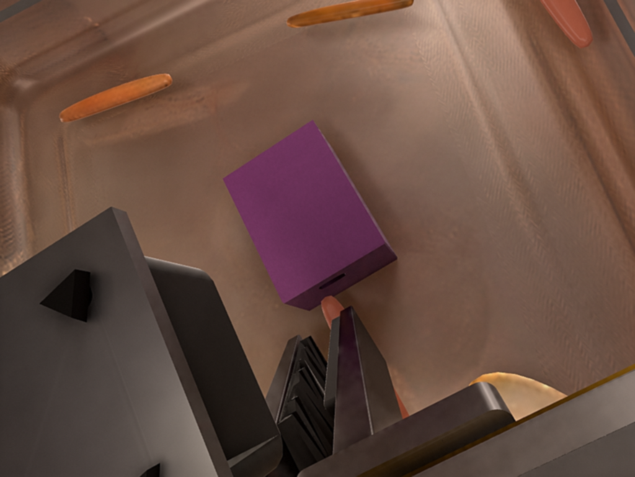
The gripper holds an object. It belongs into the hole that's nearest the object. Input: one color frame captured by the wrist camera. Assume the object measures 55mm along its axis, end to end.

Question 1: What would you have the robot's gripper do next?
Tilt the object's rear end 3 degrees left and 9 degrees to the near side, pivoting on its leading end. Shift the object 3.9 mm right and 5.9 mm to the near side. Then slide it straight in.

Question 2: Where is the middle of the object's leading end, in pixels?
(325, 296)

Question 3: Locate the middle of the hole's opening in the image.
(332, 281)

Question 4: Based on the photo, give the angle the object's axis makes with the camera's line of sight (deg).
85

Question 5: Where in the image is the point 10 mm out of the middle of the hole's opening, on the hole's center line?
(348, 312)

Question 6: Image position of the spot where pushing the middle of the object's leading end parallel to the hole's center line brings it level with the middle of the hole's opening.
(323, 292)

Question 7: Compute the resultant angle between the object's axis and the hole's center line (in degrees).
10
